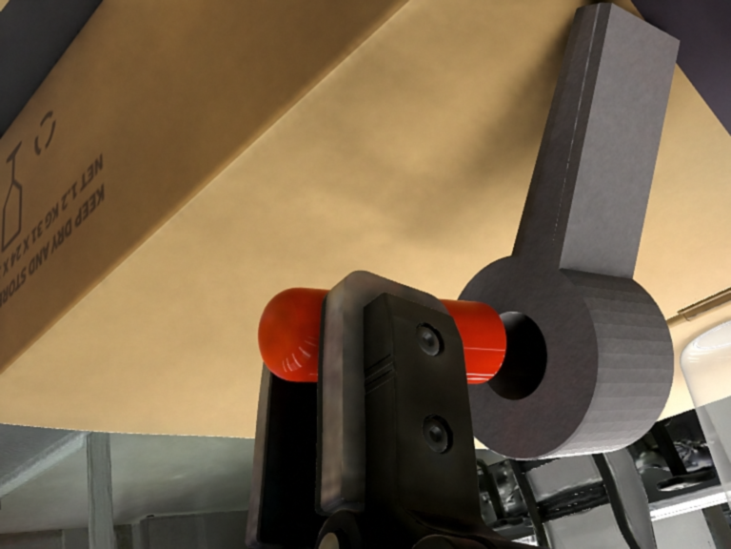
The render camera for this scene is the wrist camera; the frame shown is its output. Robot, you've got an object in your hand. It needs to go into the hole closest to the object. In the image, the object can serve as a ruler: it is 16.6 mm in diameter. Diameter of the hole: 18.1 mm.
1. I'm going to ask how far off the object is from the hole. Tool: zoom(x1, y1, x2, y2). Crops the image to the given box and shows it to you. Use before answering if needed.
zoom(220, 109, 660, 549)
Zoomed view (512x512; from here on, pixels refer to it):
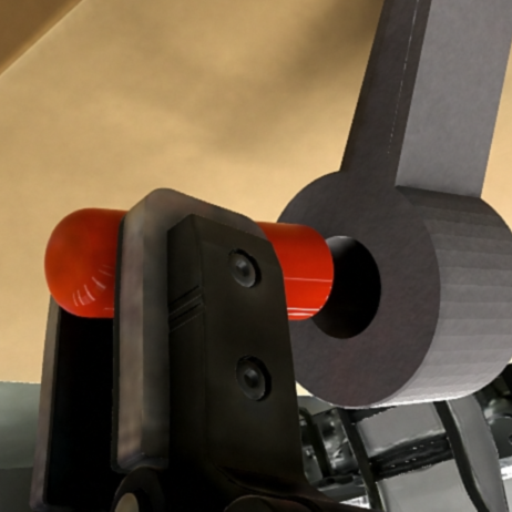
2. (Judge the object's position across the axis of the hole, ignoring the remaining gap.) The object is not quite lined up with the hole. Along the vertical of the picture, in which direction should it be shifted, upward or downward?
Downward
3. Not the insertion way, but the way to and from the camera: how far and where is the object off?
3.6 mm too far from the camera
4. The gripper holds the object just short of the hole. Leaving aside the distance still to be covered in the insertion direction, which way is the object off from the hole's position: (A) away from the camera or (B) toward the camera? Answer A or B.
A
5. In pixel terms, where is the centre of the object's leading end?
(300, 271)
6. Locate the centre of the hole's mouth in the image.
(339, 286)
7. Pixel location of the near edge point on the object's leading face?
(335, 272)
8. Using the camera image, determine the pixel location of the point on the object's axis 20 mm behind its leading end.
(210, 267)
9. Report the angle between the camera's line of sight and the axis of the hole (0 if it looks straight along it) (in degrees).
42
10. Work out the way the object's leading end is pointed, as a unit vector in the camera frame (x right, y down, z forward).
[0.82, 0.09, 0.56]
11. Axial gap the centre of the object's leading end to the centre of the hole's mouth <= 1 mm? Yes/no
no
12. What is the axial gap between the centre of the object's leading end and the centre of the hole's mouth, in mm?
6.4
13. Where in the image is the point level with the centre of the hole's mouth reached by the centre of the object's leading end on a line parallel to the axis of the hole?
(325, 273)
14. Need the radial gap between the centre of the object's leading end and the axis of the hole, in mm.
4.3
